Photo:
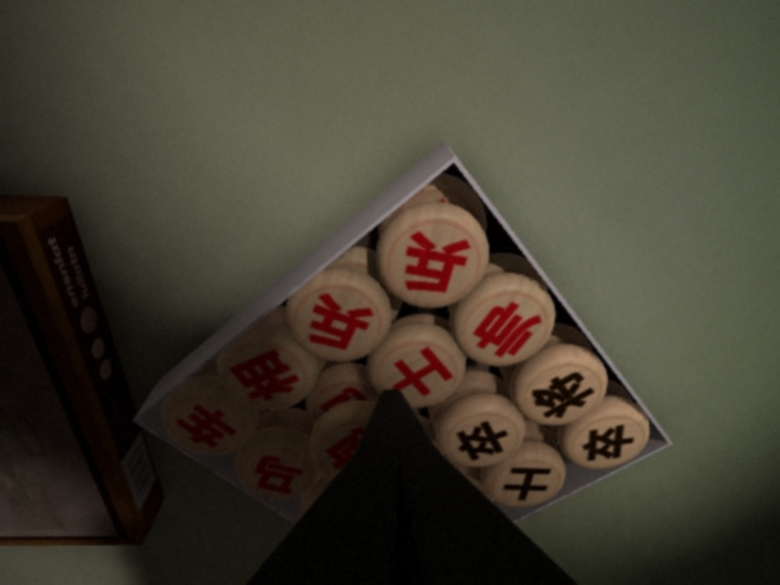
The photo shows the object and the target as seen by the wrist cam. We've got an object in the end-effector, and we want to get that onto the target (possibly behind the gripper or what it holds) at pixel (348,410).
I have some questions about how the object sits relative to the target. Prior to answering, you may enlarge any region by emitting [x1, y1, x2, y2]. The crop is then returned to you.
[260, 350, 440, 530]
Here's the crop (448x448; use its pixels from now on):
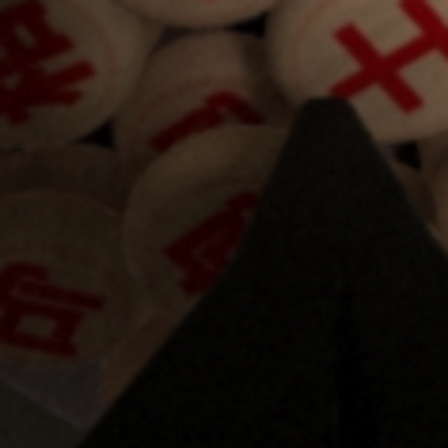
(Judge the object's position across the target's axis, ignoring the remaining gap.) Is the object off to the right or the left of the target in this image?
The right
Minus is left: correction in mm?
-4 mm
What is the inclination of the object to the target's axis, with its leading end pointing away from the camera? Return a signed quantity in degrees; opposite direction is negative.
7
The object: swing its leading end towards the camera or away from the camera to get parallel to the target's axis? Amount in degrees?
Towards, 7°
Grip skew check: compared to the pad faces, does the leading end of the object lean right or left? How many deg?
Unclear from this view: somewhere between 25° left and 13° right. I'd look again from closer, or from another side.
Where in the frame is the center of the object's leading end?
(246, 210)
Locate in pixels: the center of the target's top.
(219, 149)
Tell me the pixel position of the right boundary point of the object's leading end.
(357, 216)
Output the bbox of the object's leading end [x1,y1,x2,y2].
[136, 118, 356, 295]
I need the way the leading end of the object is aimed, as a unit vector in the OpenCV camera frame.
[-0.01, -0.38, 0.93]
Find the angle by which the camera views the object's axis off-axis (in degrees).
40°
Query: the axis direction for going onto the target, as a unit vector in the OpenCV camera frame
[-0.02, -0.49, 0.87]
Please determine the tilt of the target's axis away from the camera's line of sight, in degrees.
44°
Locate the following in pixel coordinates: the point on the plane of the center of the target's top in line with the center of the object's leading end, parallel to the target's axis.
(249, 152)
